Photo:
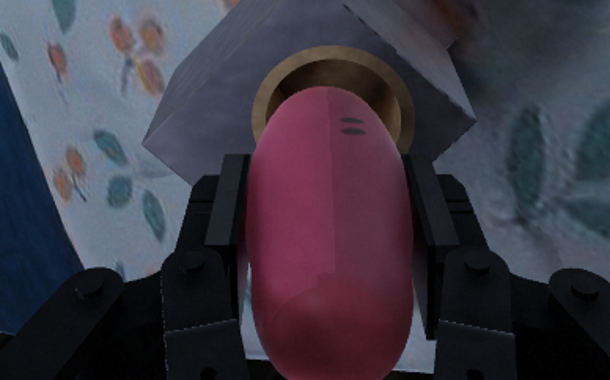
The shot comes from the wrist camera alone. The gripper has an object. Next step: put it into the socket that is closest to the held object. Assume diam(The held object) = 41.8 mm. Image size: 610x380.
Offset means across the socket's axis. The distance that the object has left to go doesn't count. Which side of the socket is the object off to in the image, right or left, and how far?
Left, 3 mm
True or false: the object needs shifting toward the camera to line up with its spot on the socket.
False
